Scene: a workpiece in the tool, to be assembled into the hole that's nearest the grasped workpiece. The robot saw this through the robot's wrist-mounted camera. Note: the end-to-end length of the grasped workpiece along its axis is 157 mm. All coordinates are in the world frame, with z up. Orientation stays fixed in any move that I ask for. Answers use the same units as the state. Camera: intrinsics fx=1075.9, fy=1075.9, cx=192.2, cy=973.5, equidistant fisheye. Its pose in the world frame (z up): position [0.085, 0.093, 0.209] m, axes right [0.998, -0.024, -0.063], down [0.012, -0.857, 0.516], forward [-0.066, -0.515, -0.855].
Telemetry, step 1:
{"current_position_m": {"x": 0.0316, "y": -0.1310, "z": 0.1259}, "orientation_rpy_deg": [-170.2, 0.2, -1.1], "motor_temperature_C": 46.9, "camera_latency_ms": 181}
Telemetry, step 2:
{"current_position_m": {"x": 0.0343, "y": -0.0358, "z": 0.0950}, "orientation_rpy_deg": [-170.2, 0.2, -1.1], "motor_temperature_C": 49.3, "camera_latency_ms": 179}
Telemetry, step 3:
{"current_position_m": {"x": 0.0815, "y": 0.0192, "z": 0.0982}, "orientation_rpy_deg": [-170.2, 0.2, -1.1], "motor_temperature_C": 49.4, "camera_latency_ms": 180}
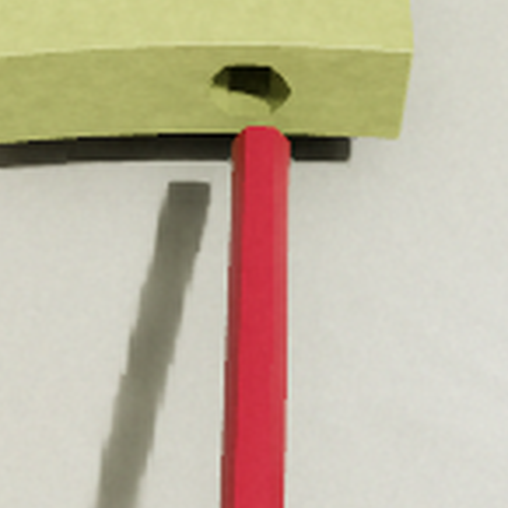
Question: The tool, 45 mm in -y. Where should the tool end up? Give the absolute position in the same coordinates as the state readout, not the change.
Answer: {"x": 0.0815, "y": -0.0258, "z": 0.0982}
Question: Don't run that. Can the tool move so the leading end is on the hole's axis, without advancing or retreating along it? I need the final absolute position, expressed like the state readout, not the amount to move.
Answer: {"x": 0.0795, "y": 0.0201, "z": 0.0997}
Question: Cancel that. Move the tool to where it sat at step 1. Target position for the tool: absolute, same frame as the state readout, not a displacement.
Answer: {"x": 0.0316, "y": -0.1310, "z": 0.1259}
